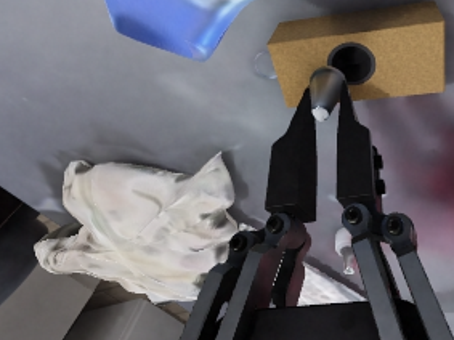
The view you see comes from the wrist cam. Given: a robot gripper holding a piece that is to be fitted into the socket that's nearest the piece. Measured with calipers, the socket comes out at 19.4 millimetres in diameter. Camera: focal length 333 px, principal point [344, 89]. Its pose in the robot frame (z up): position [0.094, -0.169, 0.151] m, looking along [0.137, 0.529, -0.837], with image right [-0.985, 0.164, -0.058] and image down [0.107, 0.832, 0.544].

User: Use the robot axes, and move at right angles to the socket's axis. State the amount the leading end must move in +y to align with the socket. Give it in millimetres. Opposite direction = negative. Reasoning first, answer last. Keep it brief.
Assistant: Move right ≈ 10.0 mm, along [-0.96, 0.29, 0.00]
Move away from the camera ≈ -10.6 mm, along [0.29, 0.96, 0.00]
y: 10.0 × 0.29 + -10.6 × 0.96 = -7.3 mm
Answer: -7.3
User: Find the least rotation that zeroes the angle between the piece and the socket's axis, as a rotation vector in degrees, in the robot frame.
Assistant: [-5, 0, 0]
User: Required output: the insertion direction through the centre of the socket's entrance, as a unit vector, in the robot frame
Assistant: [0.00, 0.00, -1.00]
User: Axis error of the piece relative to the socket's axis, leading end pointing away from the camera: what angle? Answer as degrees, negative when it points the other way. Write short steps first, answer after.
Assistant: Leading end at [328, 82]
30 mm back along its center line: [320, 115]
If it were straight, that would be at [320, 120]
The difference has a component of 4.8 px toward the camera
At about 1.89 px/mm, that's 4.8 / 1.89 = 2.5 mm
Its tail end leans asin(2.5 / 30) = 5° that way, so its leading end points away from the camera
Answer: 5
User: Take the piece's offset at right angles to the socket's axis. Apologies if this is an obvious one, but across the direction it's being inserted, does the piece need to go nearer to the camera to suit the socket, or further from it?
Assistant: nearer
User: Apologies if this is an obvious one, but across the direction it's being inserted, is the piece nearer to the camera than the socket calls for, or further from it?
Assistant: further
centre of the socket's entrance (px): [351, 64]
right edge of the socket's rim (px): [371, 67]
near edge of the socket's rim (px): [354, 46]
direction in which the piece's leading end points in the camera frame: [0.07, -0.47, 0.88]
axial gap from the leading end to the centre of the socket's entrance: 2.4 mm
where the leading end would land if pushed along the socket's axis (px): [328, 80]
